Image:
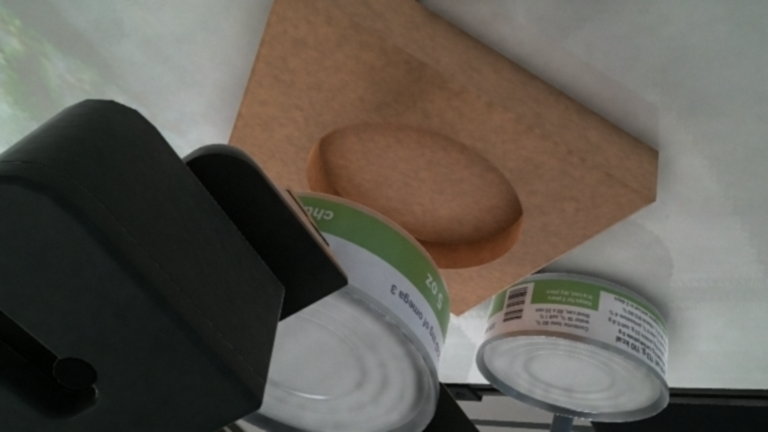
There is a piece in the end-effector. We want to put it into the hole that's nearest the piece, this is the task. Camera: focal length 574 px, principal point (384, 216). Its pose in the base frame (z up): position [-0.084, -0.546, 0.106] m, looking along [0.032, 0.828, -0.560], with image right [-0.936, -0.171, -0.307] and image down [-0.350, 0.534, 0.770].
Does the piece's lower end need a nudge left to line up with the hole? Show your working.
Leading end at (329, 284), hole at (410, 204)
Gap along the axis ≈ 43.9 mm
Pushed straight in, it lands at (371, 188)
Its miss has a component of 42.1 px left
Scale that way ≈ 2.63 px/mm
Offset = 42.1 / 2.63 = 16.0 mm
Answer: No
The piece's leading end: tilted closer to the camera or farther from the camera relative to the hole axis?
Farther
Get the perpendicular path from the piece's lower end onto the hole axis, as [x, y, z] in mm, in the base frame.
[-16.0, 1.3, 0.0]
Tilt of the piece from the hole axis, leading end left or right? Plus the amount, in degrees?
0°
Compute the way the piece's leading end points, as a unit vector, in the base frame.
[0.02, 0.24, -0.97]
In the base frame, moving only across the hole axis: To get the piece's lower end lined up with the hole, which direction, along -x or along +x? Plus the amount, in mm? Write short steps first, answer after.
Move right ≈ 16.0 mm, along [-1.00, 0.04, 0.00]
Move farther from the camera ≈ 0.6 mm, along [0.04, 1.00, 0.00]
x: 16.0 × -1.0 + 0.6 × 0.04 = -16.0 mm
Answer: -x, 16.0 mm
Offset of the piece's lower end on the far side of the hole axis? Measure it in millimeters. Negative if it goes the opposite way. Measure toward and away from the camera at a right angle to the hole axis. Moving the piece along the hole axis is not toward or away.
-0.6
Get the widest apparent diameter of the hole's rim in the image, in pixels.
226 px
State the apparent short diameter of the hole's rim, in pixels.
134 px
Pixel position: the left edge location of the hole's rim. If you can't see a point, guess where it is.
(306, 163)
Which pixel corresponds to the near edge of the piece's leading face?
(359, 200)
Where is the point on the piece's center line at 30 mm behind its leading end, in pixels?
(298, 356)
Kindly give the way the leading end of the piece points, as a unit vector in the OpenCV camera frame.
[0.24, -0.62, 0.74]
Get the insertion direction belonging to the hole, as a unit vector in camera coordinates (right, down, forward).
[0.31, -0.77, 0.56]
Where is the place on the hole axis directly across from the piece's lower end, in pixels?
(373, 303)
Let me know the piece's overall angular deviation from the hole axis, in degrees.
14°
